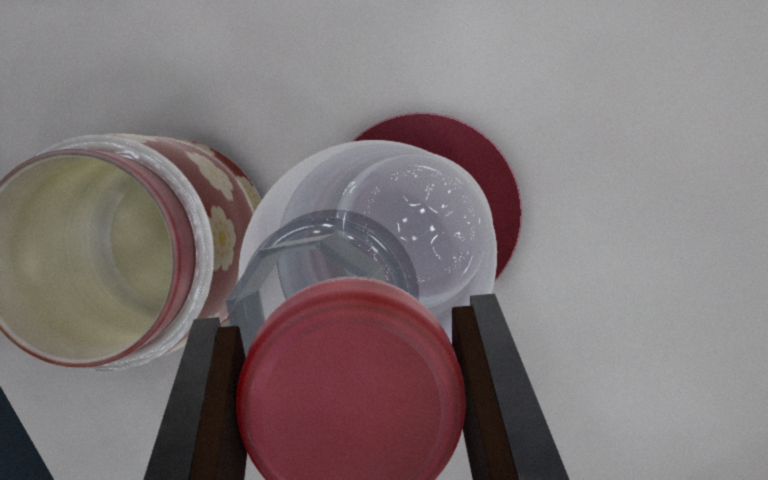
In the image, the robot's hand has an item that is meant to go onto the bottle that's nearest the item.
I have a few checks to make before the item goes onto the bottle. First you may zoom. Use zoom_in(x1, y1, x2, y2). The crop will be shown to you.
zoom_in(140, 10, 610, 480)
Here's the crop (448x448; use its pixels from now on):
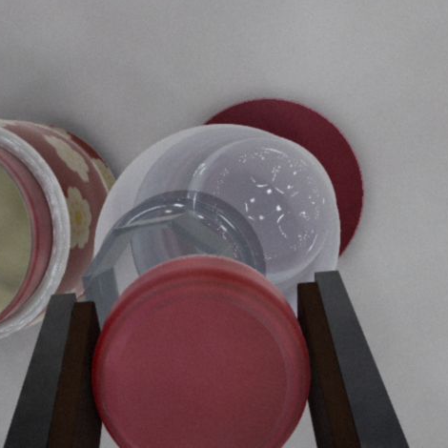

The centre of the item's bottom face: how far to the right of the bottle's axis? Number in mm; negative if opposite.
+9.3

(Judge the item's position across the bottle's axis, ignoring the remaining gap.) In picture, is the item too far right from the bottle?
Yes

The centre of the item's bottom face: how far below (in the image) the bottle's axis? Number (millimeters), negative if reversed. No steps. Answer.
+7.5

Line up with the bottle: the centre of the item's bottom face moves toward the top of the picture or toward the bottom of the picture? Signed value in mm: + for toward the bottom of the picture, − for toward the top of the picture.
-7.5

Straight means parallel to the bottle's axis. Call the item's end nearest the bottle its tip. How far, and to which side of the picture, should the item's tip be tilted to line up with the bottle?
10° to the right

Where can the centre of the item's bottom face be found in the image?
[201, 349]

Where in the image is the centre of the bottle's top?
[155, 295]

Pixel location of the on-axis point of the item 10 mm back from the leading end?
[201, 366]

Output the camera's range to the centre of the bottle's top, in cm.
12.9 cm

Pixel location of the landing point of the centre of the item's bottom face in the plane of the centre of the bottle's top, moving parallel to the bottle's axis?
[208, 339]
